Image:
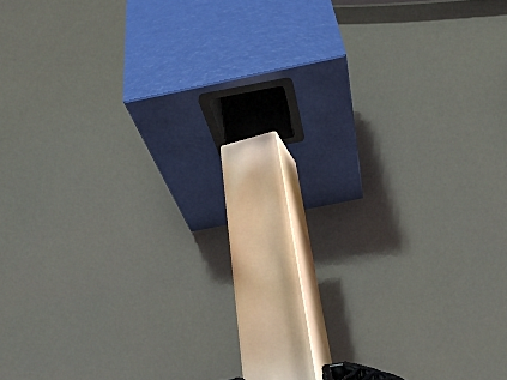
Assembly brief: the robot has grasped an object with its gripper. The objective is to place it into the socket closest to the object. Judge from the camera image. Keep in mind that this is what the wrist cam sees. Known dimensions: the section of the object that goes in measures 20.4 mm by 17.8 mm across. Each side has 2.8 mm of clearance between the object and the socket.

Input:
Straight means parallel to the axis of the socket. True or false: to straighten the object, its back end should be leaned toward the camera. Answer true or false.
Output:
true
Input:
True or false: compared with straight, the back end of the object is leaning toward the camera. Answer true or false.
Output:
false
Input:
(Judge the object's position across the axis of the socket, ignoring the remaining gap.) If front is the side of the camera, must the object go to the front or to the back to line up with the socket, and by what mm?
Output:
To the back, 0.9 mm.
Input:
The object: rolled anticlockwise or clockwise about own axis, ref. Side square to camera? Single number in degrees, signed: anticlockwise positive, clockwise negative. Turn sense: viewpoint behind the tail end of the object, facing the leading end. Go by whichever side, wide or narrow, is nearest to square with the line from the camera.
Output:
16
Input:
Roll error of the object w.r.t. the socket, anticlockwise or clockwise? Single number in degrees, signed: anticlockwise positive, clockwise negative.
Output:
10
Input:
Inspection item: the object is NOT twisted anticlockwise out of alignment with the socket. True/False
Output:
False
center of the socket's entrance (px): [253, 119]
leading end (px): [258, 152]
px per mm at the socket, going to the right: 3.2
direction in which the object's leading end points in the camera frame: [-0.11, -0.80, 0.59]
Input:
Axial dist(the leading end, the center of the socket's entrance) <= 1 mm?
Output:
no
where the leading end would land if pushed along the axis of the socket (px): [253, 117]
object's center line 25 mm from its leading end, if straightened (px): [268, 224]
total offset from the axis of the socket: 0.9 mm
